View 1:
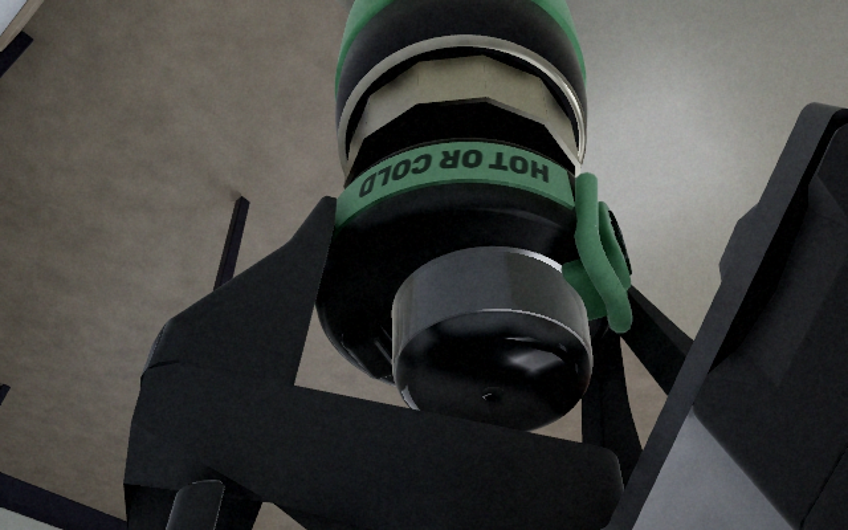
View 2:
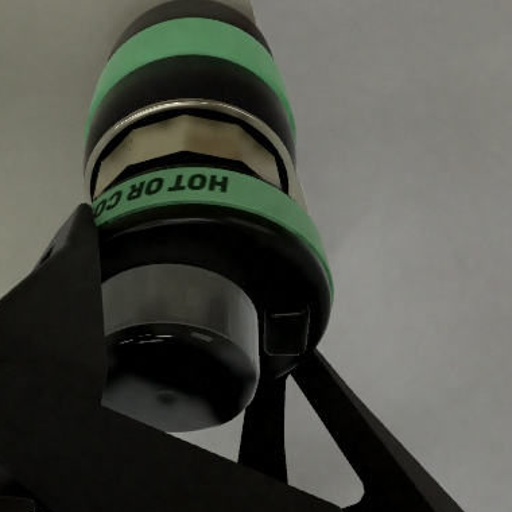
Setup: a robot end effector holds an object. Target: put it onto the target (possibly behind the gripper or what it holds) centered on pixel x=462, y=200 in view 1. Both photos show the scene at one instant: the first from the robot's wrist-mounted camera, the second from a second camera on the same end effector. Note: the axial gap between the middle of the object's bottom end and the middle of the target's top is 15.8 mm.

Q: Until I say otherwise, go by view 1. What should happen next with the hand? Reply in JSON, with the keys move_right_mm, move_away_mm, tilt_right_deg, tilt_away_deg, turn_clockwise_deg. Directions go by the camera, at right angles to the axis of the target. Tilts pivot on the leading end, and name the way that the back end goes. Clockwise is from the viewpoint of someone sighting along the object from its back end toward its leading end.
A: {"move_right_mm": 0.5, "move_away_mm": -3.8, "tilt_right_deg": 0, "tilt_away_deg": 0, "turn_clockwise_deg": 0}
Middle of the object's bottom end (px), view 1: (462, 249)
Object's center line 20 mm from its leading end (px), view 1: (464, 306)
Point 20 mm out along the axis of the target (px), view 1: (464, 250)
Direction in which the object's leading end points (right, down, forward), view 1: [0.02, -0.70, 0.71]
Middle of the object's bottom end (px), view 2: (191, 264)
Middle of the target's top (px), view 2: (186, 238)
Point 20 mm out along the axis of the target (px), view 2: (186, 282)
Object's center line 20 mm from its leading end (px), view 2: (191, 314)
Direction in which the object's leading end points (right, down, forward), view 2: [0.08, -0.70, 0.71]
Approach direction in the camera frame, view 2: [0.08, -0.69, 0.72]
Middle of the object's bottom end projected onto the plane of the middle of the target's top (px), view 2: (191, 230)
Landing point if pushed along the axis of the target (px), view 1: (461, 210)
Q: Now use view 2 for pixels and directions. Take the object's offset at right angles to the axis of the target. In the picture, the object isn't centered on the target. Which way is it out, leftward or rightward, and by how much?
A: Rightward, 2 mm
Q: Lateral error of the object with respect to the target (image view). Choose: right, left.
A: Right
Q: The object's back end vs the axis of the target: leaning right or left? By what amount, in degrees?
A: 0°
